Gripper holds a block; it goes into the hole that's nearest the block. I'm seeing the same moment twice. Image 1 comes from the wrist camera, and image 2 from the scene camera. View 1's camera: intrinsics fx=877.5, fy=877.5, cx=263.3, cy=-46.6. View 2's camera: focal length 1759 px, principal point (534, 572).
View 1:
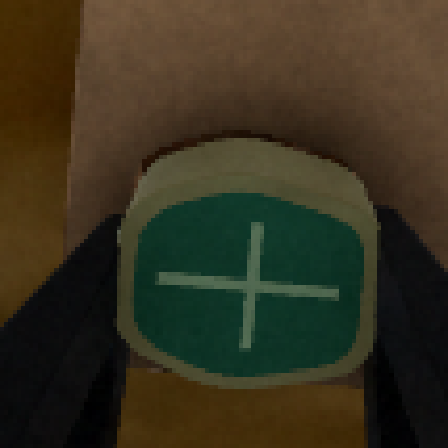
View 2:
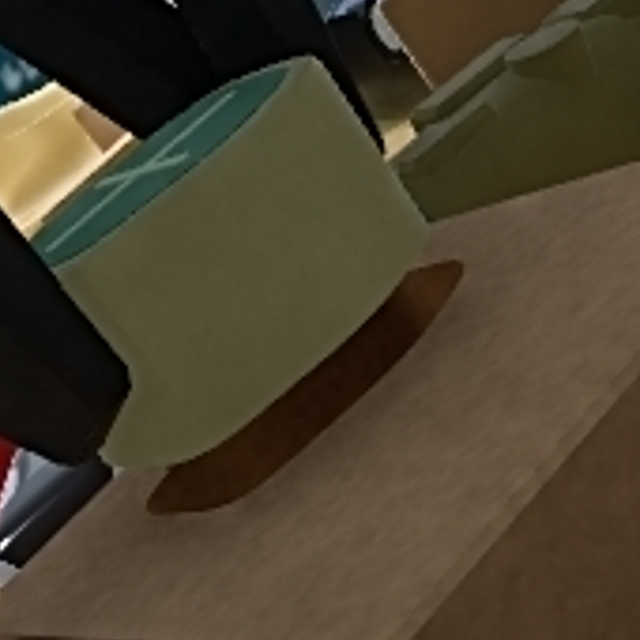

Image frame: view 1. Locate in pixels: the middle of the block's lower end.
(249, 233)
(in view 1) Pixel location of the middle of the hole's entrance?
(244, 223)
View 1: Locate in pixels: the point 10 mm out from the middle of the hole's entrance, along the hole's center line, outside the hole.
(244, 256)
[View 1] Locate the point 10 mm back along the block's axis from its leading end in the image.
(248, 263)
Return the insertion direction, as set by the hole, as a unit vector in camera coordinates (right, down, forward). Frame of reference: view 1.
[-0.01, -0.09, 1.00]
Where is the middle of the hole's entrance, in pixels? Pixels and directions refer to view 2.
(307, 384)
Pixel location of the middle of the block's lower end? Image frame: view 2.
(270, 341)
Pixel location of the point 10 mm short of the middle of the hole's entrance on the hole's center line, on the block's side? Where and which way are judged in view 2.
(229, 285)
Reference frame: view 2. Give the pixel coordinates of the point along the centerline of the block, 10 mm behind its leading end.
(193, 237)
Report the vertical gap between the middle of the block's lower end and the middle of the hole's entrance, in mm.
4.8
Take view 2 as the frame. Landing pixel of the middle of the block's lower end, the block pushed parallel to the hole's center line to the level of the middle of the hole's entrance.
(306, 388)
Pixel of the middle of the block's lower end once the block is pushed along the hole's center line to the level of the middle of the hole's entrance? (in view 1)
(249, 219)
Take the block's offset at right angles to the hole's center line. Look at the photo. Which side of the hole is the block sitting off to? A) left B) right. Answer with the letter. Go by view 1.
B
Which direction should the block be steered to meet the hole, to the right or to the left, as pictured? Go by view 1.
It should be steered to the left.
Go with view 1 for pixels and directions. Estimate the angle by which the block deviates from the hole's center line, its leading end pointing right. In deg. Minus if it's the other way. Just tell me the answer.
0
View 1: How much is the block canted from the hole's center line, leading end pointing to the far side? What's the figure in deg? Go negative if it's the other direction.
3
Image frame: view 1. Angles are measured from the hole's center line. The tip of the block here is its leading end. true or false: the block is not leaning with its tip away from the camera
false
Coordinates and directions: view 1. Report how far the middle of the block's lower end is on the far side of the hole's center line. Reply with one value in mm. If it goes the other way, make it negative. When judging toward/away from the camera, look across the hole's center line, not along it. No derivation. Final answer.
-0.6
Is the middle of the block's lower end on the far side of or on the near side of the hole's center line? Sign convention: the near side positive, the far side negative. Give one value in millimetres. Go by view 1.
0.6
